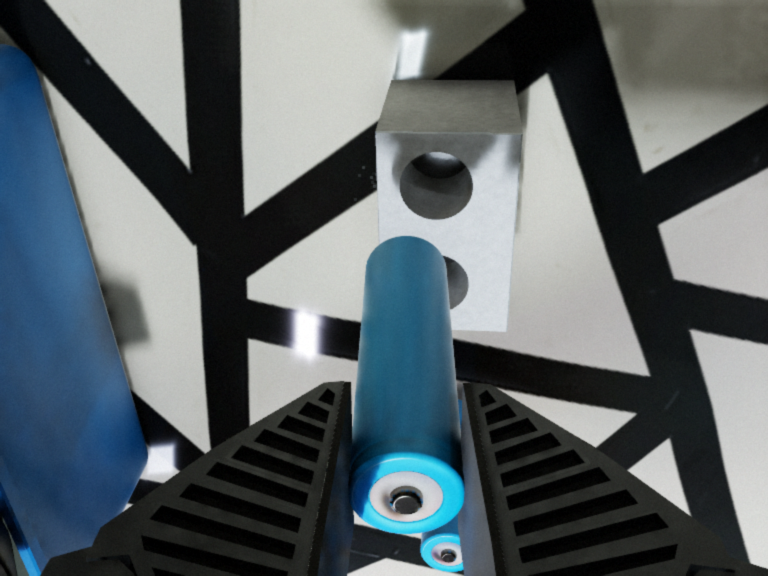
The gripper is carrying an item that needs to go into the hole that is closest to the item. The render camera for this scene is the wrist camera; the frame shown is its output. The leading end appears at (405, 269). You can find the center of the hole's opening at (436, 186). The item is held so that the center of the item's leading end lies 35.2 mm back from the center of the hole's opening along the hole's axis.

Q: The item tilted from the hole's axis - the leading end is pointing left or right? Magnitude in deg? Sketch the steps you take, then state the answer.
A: Leading end at (405, 269)
50 mm back along its center line: (406, 422)
If it were straight, that would be at (384, 415)
The difference has a component of 22.3 px right
At about 5.82 px/mm, that's 22.3 / 5.82 = 3.8 mm
Its rear end leans asin(3.8 / 50) = 4° that way, so its leading end points left
Final answer: Left, 4 deg

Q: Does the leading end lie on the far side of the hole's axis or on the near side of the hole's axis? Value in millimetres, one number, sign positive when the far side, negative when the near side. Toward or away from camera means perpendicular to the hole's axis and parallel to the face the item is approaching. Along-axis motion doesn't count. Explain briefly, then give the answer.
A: Leading end at (405, 269), hole at (436, 186)
Gap along the axis ≈ 35.2 mm
Pushed straight in, it lands at (415, 203)
Its miss has a component of 18.8 px to the far side
Scale that way ≈ 3.45 px/mm
Offset = 18.8 / 3.45 = 5.4 mm
Final answer: 5.4

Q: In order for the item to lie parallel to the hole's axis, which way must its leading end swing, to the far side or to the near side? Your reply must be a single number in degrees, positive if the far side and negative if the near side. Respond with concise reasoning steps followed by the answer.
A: Leading end at (405, 269)
50 mm back along its center line: (406, 422)
If it were straight, that would be at (384, 415)
The difference has a component of 4.0 px to the far side
At about 4.4 px/mm, that's 4.0 / 4.4 = 0.9 mm
Its rear end leans asin(0.9 / 50) = 1° that way, so its leading end points to the near side
Final answer: 1
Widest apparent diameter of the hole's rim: 74 px
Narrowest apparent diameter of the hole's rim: 67 px
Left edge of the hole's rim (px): (399, 182)
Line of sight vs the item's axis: 32 deg
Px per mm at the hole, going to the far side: 3.5
